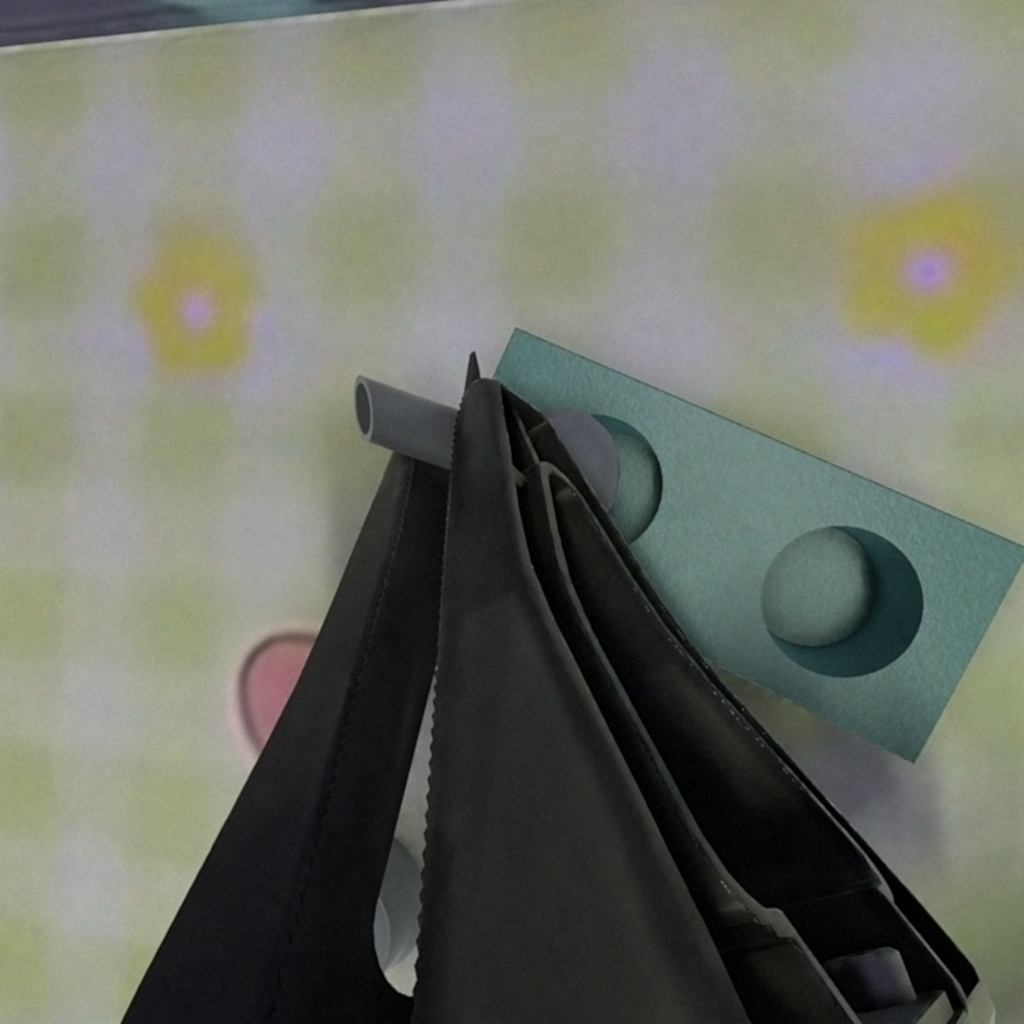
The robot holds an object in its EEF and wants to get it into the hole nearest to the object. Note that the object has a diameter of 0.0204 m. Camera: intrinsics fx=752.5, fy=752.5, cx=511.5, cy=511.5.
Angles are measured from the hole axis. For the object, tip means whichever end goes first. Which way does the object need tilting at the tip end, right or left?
Left
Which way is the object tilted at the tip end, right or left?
Right
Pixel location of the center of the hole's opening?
x=591, y=484
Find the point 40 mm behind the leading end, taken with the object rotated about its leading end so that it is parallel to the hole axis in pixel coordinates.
x=492, y=454
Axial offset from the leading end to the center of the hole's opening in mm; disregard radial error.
Hard to tell from nearly end-on: probably 0 to 13 mm. A side view would help.
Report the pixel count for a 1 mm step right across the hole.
6.1
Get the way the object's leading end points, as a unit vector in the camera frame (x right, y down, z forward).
[0.49, 0.10, 0.87]
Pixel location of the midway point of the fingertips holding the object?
x=467, y=432
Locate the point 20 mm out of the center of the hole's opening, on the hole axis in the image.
x=573, y=479
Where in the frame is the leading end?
x=557, y=474
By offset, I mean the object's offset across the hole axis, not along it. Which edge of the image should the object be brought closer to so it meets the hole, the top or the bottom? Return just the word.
bottom
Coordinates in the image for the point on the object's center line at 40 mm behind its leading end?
x=397, y=420
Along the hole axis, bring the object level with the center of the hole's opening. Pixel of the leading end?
x=567, y=477
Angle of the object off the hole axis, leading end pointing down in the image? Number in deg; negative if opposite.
6
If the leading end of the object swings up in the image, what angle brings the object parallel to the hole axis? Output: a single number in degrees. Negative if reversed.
6
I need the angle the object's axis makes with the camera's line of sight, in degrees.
27 degrees
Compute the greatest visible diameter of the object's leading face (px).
133 px
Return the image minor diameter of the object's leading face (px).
118 px
